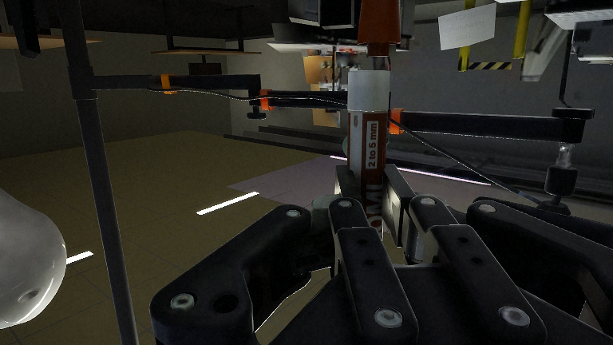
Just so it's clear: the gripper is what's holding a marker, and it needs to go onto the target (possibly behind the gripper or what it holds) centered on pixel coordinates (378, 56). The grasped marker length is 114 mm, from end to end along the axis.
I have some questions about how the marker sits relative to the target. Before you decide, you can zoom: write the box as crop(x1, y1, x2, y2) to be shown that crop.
crop(310, 30, 430, 150)
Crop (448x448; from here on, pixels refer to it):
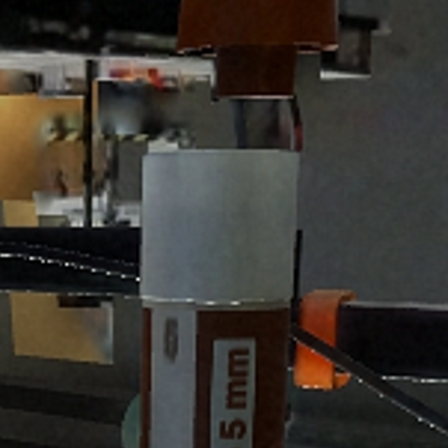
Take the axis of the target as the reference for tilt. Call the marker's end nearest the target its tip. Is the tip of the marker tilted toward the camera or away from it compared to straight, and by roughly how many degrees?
Away from the camera, 2.9°
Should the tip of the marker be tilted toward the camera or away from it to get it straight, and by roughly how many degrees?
Toward the camera, 2.9°
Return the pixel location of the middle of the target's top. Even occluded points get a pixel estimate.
(254, 97)
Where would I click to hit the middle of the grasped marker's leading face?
(220, 152)
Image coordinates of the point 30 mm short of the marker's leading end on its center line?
(212, 411)
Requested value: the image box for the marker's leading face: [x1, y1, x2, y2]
[142, 148, 298, 156]
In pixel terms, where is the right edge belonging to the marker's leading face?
(298, 151)
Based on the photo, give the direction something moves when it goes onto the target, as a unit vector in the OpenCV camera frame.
[-0.02, -0.96, -0.27]
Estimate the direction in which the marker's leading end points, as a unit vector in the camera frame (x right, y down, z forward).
[-0.01, -0.97, -0.23]
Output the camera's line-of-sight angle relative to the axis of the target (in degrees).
88.4 degrees
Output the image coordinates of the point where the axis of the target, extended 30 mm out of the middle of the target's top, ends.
(245, 353)
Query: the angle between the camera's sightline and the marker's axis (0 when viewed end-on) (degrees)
87.5 degrees
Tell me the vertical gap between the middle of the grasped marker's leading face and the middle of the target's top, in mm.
6.2 mm
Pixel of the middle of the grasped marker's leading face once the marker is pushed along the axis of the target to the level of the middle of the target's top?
(221, 96)
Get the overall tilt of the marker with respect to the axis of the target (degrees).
2.9 degrees
